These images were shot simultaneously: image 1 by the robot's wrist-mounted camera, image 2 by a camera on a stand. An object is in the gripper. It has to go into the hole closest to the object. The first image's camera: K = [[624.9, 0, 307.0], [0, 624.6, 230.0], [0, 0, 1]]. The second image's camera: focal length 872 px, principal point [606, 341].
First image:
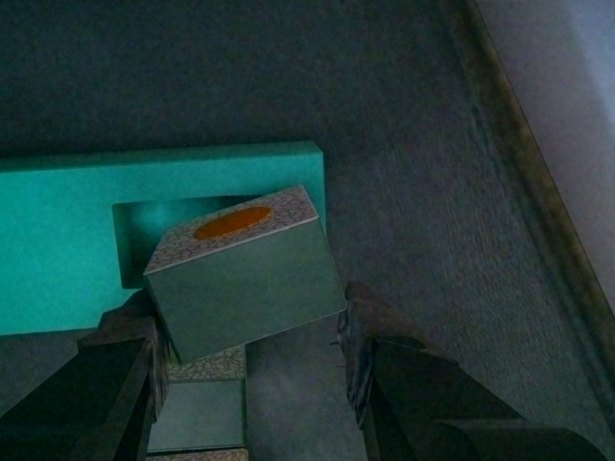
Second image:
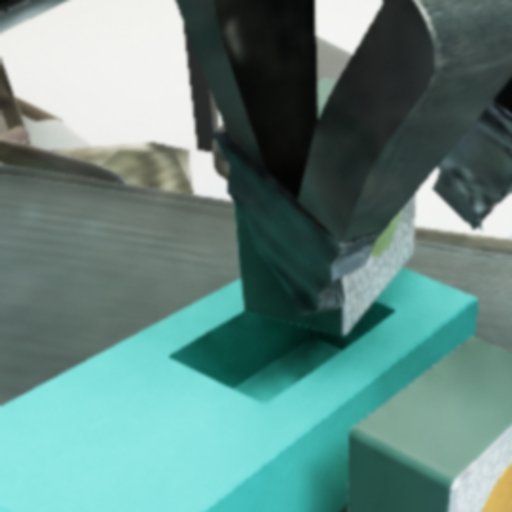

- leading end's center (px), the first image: [246, 242]
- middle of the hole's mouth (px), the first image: [192, 242]
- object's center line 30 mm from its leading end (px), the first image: [248, 281]
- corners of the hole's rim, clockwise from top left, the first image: [111, 202], [264, 193], [269, 279], [122, 290]
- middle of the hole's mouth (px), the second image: [289, 332]
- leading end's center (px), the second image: [335, 282]
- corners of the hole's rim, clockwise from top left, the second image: [165, 356], [309, 273], [398, 311], [265, 405]
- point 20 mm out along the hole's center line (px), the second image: [285, 245]
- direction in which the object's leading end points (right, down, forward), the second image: [-0.17, 0.81, 0.56]
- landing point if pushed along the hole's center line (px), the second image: [335, 301]
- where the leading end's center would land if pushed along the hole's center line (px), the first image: [246, 237]
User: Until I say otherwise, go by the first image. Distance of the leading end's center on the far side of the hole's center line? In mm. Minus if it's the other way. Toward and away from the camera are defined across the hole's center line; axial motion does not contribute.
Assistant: -3
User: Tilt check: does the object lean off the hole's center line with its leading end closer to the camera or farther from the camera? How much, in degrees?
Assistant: 0°
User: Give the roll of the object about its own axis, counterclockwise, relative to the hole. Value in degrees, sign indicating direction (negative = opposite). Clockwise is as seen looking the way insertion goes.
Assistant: +15
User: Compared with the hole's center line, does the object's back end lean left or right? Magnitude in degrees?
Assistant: right, 1°
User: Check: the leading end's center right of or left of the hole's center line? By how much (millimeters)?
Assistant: right, 14 mm
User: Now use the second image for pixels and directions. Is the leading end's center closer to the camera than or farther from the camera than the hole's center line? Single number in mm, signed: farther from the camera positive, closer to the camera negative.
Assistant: +11
